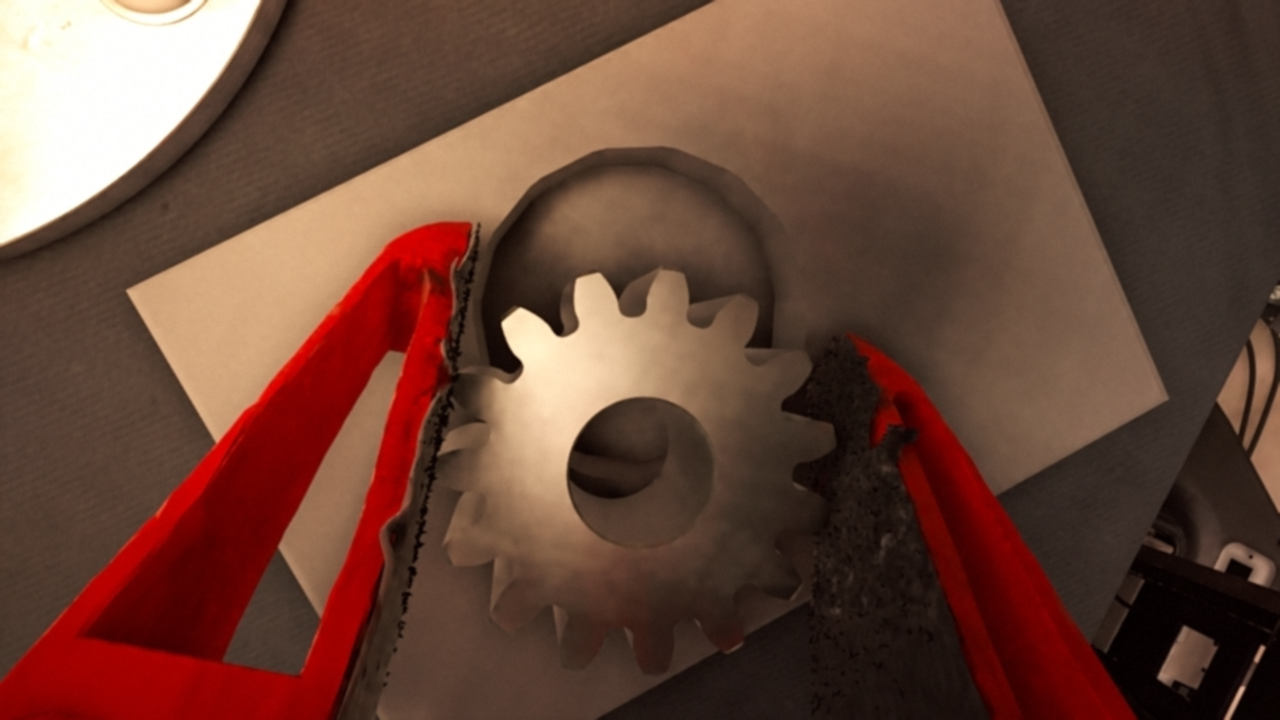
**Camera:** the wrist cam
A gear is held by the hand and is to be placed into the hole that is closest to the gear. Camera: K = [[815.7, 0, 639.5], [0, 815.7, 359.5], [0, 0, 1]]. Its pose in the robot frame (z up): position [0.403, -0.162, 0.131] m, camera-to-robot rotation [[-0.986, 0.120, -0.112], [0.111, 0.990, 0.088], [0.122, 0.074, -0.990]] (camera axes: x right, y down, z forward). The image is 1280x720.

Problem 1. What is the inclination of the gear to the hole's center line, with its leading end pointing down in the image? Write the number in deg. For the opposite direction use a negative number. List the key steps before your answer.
Leading end at (613, 442)
20 mm back along its center line: (634, 464)
If it were straight, that would be at (629, 474)
The difference has a component of 9.6 px up in the image
At about 9.1 px/mm, that's 9.6 / 9.1 = 1.1 mm
Its tail end leans asin(1.1 / 20) = 3° that way, so its leading end points down in the image
Final answer: 3
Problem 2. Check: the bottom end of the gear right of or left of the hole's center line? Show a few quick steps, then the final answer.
Leading end at (613, 442), hole at (644, 316)
Gap along the axis ≈ 1.4 mm
Pushed straight in, it lands at (612, 440)
Its miss has a component of 32.5 px left
Scale that way ≈ 7.42 px/mm
Offset = 32.5 / 7.42 = 4.4 mm
Final answer: Left
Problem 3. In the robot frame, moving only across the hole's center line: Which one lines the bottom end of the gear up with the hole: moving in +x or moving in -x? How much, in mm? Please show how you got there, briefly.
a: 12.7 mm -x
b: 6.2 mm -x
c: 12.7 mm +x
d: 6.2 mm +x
Move right ≈ 4.4 mm, along [-0.99, 0.11, 0.00]
Move down in the image ≈ -16.6 mm, along [0.11, 0.99, 0.00]
x: 4.4 × -0.99 + -16.6 × 0.11 = -6.2 mm
Final answer: b
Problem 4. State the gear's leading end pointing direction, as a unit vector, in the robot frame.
[0.04, 0.05, -1.00]
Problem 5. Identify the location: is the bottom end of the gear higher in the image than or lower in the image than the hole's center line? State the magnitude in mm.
Lower, 16.6 mm
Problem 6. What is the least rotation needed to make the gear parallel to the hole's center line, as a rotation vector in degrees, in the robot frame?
[-3, 2, 0]
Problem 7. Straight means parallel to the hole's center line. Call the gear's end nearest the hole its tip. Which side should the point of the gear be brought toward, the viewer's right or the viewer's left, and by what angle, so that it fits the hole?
The viewer's right, 2°
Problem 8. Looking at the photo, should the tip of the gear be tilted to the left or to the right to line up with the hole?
To the right.
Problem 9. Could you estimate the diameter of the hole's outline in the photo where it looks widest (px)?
337 px
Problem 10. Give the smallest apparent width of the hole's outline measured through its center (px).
331 px
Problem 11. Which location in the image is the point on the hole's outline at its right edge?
(808, 316)
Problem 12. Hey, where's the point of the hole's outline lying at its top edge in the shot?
(644, 144)
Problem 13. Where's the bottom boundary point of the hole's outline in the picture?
(644, 483)
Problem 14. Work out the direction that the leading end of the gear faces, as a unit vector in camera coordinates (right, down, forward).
[-0.15, -0.02, 0.99]
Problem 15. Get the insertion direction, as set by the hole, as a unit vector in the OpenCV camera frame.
[-0.12, -0.07, 0.99]
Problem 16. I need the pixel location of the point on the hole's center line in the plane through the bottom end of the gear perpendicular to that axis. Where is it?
(645, 316)
